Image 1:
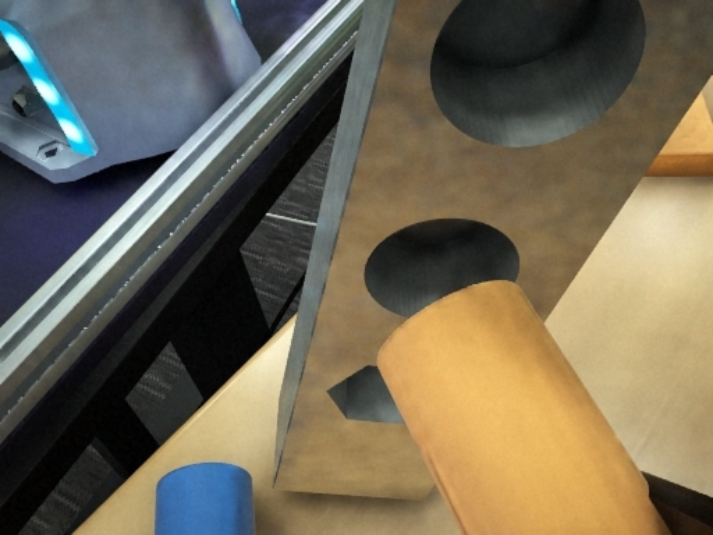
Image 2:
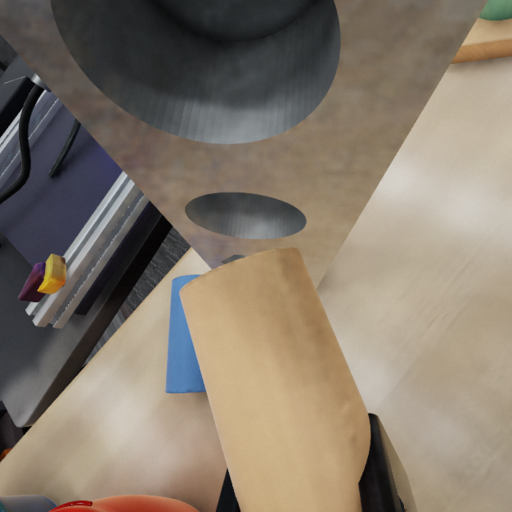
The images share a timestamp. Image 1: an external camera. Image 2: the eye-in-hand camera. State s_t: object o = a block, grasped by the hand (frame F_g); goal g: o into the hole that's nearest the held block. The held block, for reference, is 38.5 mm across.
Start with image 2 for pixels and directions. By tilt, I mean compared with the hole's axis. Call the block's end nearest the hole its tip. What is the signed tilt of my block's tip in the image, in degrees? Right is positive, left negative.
-25°
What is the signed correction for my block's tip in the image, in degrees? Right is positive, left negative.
25°
